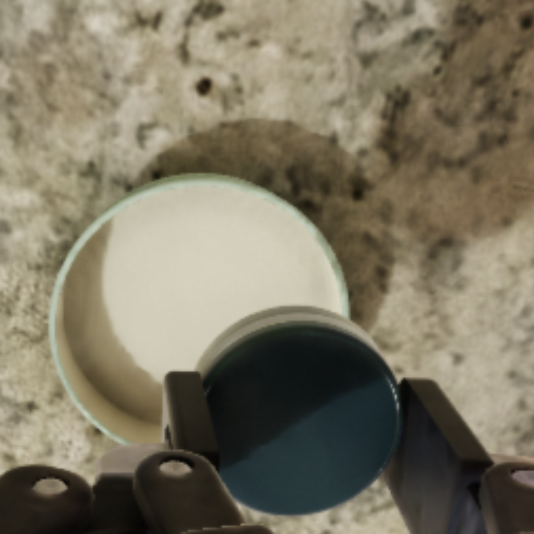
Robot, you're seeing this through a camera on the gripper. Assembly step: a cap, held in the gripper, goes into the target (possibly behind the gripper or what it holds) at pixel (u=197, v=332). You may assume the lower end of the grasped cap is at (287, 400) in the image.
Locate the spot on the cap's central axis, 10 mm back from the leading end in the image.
(294, 421)
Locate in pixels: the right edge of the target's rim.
(341, 295)
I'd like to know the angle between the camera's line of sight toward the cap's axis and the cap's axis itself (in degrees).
26°
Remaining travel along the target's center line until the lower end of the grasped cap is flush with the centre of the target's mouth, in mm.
40.7 mm
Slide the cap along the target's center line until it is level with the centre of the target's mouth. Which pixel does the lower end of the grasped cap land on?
(263, 328)
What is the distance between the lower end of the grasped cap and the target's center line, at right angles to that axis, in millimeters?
15.9 mm
